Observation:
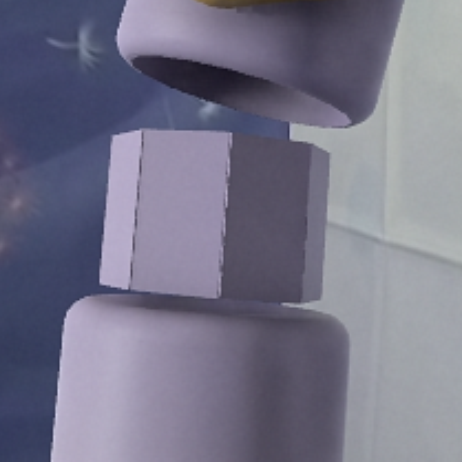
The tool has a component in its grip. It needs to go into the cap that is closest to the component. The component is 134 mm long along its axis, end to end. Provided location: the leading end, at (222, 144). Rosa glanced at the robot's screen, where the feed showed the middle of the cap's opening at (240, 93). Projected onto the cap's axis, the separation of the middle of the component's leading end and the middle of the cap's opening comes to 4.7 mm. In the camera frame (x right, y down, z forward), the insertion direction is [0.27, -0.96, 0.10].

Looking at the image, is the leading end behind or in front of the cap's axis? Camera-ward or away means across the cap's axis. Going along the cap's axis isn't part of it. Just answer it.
In front
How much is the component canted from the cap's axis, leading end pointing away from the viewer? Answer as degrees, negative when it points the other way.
+0.5
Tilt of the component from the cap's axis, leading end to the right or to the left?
Left
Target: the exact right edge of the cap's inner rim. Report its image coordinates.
(350, 124)
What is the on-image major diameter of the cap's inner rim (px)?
229
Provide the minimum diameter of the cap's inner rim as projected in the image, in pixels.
37
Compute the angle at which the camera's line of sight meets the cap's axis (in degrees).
80.8
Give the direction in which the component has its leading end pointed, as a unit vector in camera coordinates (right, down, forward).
[0.08, -0.99, 0.11]
